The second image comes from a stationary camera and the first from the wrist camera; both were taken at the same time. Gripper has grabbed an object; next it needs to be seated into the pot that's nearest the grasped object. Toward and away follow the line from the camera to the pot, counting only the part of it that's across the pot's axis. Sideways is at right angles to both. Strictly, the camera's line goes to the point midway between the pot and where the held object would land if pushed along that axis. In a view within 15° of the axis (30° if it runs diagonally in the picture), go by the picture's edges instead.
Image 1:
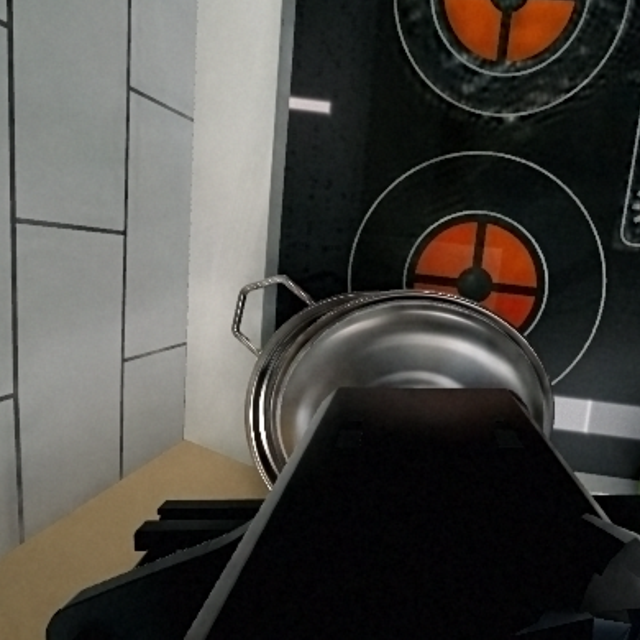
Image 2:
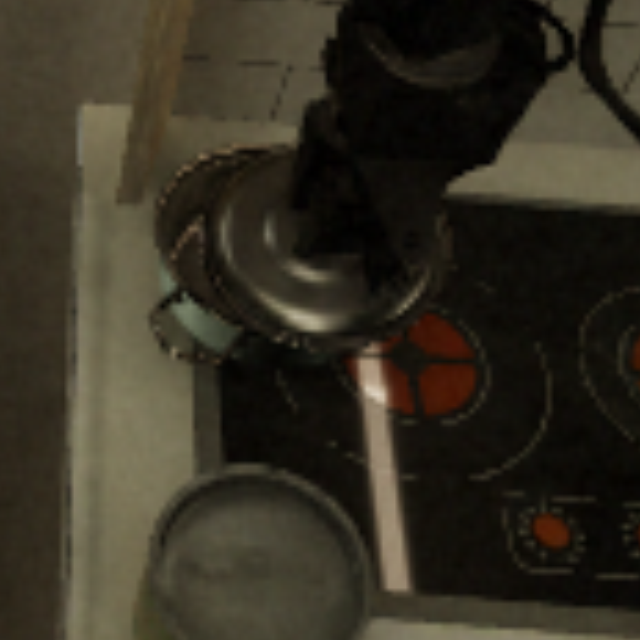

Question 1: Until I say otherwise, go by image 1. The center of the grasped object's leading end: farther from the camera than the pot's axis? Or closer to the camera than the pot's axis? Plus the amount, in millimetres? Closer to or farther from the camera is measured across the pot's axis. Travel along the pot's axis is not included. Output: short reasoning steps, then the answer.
Image 1: leading end at [414, 424], pot at [374, 426]
Image 2: leading end at [322, 241], pot at [280, 235]
Let g be the gap along the axis, d the offset away from image 1's camera, and s the offset to the right in image 1
s ≈ 12.2 mm
In image 1 it looks -6.7 mm out along the axis: 0.44 g + 0.9 d - 0.08 s = -6.7
In image 2 it looks 2.6 mm out along the axis: 0.67 g - 0.01 d - 0.75 s = 2.6
Solving: g = 17.3 mm, d = -14.8 mm
Final answer: closer, 14.8 mm

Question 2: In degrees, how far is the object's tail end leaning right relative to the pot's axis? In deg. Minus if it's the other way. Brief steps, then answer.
Leading end at [414, 424]
10 mm back along its center line: [414, 444]
If it were straight, that would be at [409, 437]
The difference has a component of 6.7 px right
At about 3.36 px/mm, that's 6.7 / 3.36 = 2.0 mm
Its tail end leans asin(2.0 / 10) = 12° that way, so its leading end points left
Final answer: 12

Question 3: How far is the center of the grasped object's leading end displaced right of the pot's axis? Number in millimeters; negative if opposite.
12.2

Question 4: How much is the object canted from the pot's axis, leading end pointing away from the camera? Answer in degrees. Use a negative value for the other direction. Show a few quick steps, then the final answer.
Leading end at [414, 424]
10 mm back along its center line: [414, 444]
If it were straight, that would be at [409, 437]
The difference has a component of 4.6 px farther from the camera
At about 3.18 px/mm, that's 4.6 / 3.18 = 1.4 mm
Its tail end leans asin(1.4 / 10) = 8° that way, so its leading end points closer to the camera
Final answer: -8

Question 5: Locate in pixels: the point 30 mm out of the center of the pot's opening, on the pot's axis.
[351, 467]

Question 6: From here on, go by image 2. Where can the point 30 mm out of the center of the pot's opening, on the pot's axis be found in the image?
[297, 184]

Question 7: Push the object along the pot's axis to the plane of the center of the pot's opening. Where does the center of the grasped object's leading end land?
[311, 269]

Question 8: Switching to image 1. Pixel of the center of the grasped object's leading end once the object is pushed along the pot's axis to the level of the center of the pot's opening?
[420, 405]
